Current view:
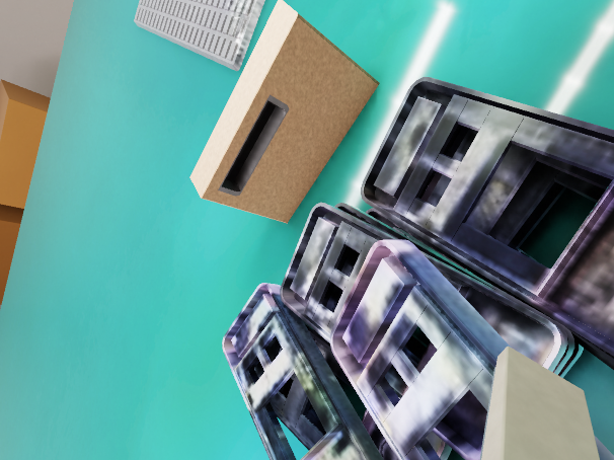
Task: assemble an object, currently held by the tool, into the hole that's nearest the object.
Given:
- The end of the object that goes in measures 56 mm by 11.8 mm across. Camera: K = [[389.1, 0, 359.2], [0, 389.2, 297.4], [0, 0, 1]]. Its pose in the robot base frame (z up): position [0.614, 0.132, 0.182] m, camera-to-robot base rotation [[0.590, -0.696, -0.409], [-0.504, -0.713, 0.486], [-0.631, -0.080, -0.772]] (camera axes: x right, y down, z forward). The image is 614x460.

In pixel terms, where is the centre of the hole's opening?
[253, 150]
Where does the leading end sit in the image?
[361, 291]
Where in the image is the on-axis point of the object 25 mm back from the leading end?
[398, 340]
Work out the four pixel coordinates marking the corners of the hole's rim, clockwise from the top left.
[267, 100], [286, 111], [240, 192], [221, 186]
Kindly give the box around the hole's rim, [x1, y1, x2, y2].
[221, 100, 286, 192]
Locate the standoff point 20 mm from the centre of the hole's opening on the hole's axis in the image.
[266, 168]
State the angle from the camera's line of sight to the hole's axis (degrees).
36 degrees
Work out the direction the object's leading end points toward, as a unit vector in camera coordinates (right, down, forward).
[-0.50, -0.68, 0.53]
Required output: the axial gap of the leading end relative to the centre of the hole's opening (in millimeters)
130.6 mm
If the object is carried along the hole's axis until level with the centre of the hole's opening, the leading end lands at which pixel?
[239, 121]
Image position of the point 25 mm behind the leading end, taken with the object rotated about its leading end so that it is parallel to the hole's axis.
[398, 341]
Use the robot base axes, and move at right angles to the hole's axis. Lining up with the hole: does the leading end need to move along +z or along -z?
-z
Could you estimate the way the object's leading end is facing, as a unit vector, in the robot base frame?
[-0.04, 1.00, -0.03]
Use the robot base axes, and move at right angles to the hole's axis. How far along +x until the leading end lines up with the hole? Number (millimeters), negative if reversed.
-11.5
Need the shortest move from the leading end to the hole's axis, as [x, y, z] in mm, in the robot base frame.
[-11.5, 0.0, -14.9]
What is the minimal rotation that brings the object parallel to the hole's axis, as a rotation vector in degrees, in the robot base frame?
[2, 0, -2]
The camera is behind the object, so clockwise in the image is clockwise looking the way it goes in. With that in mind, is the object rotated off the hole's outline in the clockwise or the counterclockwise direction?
It's rotated off in the counterclockwise direction.
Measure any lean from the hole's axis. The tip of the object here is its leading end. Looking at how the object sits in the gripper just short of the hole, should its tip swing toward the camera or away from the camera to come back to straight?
Its tip should swing 3° toward the camera.
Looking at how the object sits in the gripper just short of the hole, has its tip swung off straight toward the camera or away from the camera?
Its tip has swung 3° away from the camera.
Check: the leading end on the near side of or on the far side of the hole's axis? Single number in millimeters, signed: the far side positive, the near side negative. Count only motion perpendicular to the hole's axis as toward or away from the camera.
-18.6
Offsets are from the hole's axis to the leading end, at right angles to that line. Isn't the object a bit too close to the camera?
Yes
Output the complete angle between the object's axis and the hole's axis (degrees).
3 degrees
